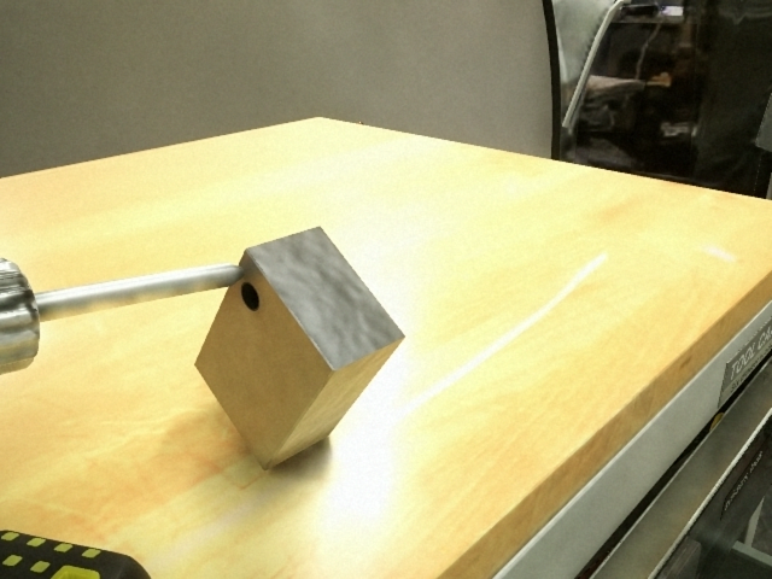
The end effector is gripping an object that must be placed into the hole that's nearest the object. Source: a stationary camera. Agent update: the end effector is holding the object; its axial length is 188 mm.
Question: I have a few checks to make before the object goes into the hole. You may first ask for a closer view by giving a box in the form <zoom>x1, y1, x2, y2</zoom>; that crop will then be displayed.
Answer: <zoom>110, 160, 280, 330</zoom>
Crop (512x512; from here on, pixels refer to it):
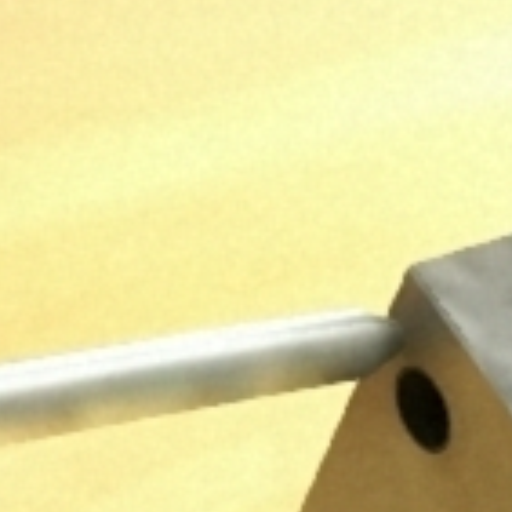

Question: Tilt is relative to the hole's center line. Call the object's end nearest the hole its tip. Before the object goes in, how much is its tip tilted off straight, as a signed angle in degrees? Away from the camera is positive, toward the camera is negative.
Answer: +4°

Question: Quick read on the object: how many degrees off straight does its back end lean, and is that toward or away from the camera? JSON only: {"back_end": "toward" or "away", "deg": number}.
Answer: {"back_end": "toward", "deg": 4}

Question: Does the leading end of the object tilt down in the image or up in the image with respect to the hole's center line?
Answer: down

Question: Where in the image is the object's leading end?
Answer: (394, 337)

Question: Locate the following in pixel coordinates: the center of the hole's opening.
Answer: (422, 409)

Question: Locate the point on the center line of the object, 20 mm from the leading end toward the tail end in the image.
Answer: (193, 367)

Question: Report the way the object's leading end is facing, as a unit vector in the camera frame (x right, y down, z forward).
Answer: [0.68, -0.14, 0.72]

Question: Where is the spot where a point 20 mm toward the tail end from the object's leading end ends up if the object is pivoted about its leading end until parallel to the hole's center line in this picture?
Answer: (194, 403)

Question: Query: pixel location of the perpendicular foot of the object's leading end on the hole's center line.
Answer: (419, 411)

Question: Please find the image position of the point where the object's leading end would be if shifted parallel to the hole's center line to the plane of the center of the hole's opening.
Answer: (397, 336)
